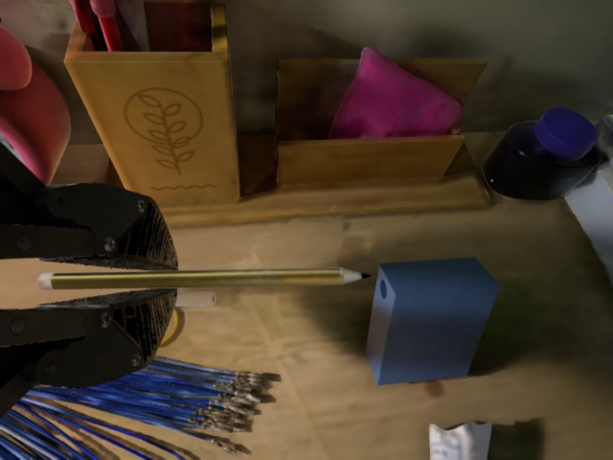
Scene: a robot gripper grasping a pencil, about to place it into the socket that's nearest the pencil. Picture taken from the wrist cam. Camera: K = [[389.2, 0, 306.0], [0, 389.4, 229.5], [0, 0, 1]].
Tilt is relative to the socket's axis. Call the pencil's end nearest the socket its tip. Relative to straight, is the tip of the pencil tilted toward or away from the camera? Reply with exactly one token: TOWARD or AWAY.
TOWARD
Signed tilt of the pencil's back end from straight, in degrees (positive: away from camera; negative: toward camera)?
+6°
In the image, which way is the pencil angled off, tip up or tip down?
Tip down
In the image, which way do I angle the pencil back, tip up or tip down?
Tip up
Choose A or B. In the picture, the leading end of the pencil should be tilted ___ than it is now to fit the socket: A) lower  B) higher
B
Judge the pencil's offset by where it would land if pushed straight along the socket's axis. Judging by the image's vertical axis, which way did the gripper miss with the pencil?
Up
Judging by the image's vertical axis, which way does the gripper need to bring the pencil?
Down
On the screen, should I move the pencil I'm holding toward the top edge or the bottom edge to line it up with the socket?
bottom
